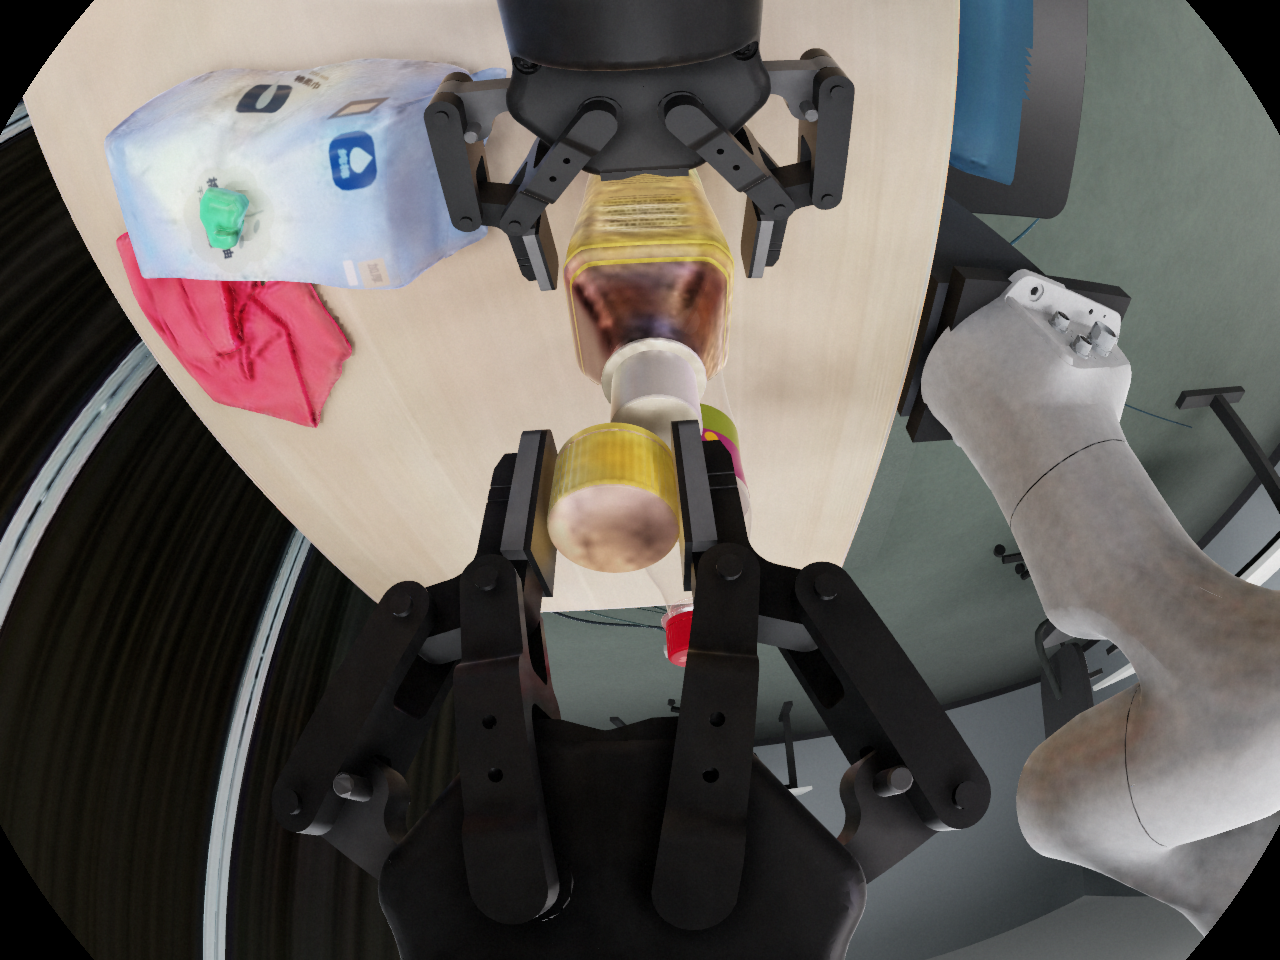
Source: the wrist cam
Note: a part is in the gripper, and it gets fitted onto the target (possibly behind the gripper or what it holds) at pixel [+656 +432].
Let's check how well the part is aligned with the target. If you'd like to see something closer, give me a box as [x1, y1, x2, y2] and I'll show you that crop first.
[470, 320, 770, 620]
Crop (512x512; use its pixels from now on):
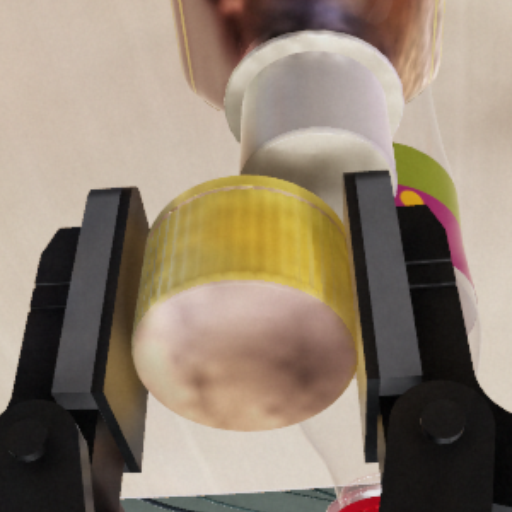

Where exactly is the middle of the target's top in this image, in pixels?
(318, 191)

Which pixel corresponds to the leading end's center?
(248, 259)

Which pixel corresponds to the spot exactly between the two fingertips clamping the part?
(244, 250)

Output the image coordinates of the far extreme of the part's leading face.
(251, 332)

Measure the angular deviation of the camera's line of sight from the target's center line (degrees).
45°

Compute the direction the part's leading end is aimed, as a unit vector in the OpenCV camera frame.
[-0.01, -0.66, 0.75]

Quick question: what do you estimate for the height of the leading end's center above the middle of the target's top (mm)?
10.4 mm

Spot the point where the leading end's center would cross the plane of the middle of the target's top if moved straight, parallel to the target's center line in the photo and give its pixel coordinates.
(249, 211)

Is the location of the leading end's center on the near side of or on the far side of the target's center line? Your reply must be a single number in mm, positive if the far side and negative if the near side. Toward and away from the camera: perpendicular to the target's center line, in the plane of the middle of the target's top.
+4.3

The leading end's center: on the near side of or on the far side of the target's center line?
far side

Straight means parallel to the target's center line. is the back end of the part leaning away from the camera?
no

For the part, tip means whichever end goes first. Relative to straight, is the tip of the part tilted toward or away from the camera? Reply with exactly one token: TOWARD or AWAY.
AWAY

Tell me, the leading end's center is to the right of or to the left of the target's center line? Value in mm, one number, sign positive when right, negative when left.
-11.1

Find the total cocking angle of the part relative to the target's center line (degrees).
9°
